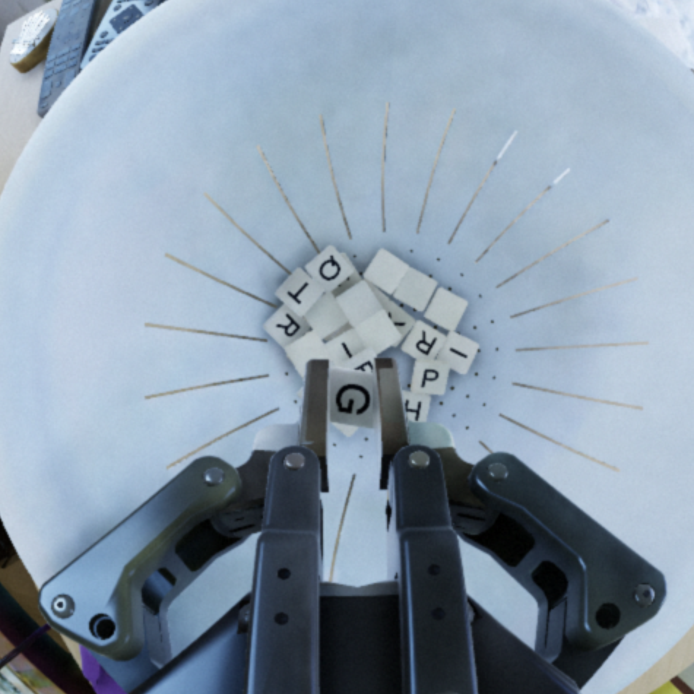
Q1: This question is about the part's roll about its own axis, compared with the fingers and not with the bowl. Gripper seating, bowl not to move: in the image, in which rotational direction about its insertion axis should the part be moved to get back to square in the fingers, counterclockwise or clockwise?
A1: Counterclockwise
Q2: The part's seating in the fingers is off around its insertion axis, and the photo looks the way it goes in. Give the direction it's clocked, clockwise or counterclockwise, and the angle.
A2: clockwise, 11°
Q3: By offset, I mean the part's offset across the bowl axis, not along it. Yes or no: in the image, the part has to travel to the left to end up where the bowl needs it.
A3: No
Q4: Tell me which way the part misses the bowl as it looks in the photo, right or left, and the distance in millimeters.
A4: Left, 24.5 millimeters
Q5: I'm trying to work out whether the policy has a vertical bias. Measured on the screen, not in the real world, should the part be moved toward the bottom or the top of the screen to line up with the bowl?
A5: Top
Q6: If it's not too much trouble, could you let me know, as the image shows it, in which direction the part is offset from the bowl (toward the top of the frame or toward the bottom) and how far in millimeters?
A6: Toward the bottom of the frame, 11.3 mm
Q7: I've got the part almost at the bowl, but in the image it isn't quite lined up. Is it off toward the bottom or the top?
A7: bottom
